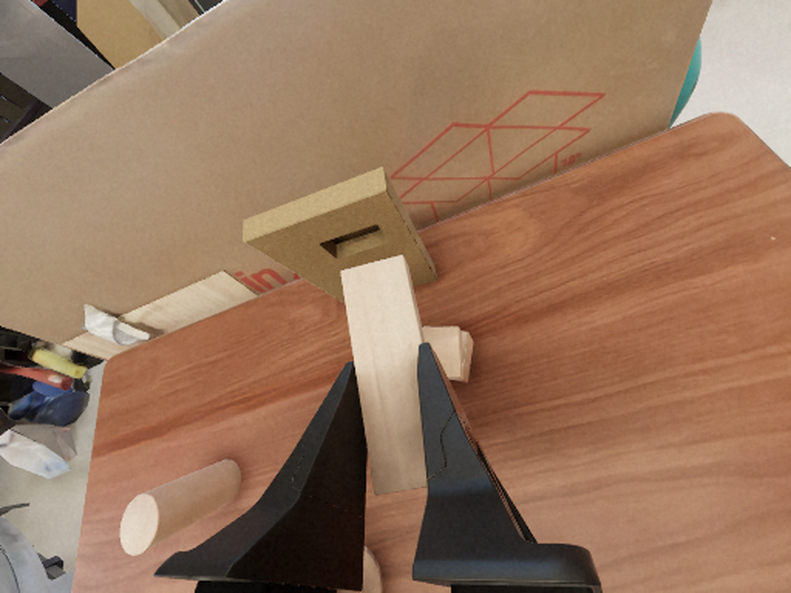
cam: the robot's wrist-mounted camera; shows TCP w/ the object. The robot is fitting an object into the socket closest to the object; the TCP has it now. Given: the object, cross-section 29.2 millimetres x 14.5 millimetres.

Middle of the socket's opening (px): (355, 243)
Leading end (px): (375, 267)
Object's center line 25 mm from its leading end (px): (384, 319)
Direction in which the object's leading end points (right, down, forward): [-0.19, -0.94, 0.29]
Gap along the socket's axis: 29 mm
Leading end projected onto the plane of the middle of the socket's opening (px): (368, 216)
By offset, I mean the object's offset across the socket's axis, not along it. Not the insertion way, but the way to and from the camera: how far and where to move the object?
22 mm farther from the camera
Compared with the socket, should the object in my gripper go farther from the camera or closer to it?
It should go farther from the camera.
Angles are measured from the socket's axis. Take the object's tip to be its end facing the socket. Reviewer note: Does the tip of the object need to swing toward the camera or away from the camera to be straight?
The tip needs to swing 5° away from the camera.
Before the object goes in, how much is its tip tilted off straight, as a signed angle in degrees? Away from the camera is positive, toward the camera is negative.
-5°
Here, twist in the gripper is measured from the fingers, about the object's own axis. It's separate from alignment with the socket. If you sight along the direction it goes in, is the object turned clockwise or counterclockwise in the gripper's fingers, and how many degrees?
Clockwise, 12 degrees
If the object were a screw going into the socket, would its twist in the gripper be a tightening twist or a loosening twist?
It would be a tightening twist of 12 degrees.
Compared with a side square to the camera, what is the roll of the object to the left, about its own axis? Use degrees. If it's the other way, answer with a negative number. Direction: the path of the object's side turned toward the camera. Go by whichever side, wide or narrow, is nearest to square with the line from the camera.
11
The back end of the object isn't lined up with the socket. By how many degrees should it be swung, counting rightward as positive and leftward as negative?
-3°
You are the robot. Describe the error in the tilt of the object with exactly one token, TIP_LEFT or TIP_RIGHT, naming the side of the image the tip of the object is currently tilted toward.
TIP_LEFT
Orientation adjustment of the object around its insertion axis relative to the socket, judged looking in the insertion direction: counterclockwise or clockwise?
counterclockwise
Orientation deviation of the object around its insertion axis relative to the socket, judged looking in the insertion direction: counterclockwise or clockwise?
clockwise
